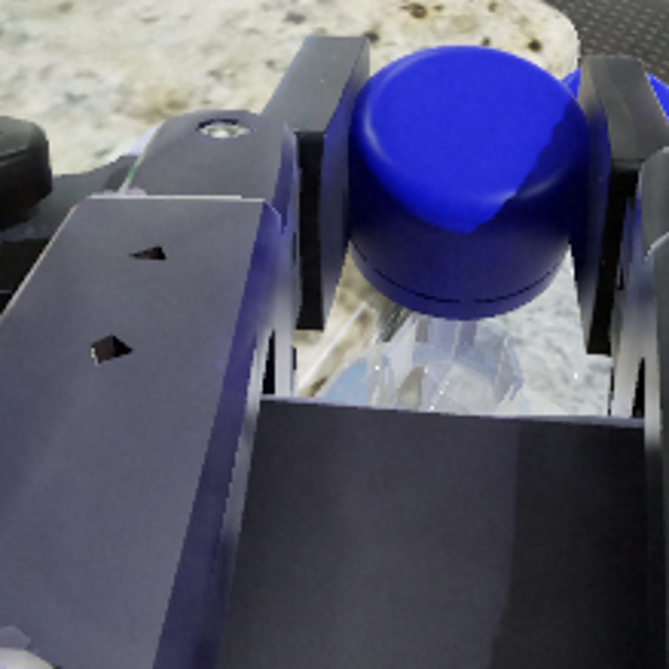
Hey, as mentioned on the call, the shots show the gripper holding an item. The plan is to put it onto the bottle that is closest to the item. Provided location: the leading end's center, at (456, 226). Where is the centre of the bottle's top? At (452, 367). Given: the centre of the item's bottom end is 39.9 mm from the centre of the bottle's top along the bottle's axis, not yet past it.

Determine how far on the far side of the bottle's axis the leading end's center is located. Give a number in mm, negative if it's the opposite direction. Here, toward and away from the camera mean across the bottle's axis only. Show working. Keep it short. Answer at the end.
Leading end at (456, 226), bottle at (452, 367)
Gap along the axis ≈ 39.9 mm
Pushed straight on, it lands at (436, 379)
Its miss has a component of 14.7 px nearer to the camera
Scale that way ≈ 5.47 px/mm
Offset = 14.7 / 5.47 = 2.7 mm
So: -2.7

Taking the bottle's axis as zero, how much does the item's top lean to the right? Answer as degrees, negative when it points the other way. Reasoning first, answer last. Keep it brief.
Leading end at (456, 226)
20 mm back along its center line: (472, 118)
If it were straight, that would be at (471, 118)
The difference has a component of 0.6 px to the right
At about 8.72 px/mm, that's 0.6 / 8.72 = 0.1 mm
Its top leans asin(0.1 / 20) = 0° that way
So: 0

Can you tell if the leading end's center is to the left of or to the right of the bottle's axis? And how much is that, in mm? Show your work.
Leading end at (456, 226), bottle at (452, 367)
Gap along the axis ≈ 39.9 mm
Pushed straight on, it lands at (436, 379)
Its miss has a component of 14.3 px to the left
Scale that way ≈ 6.17 px/mm
Offset = 14.3 / 6.17 = 2.3 mm
So: 2.3 mm left
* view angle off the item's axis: 39°
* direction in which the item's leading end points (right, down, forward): [-0.10, 0.66, 0.74]
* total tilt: 0°
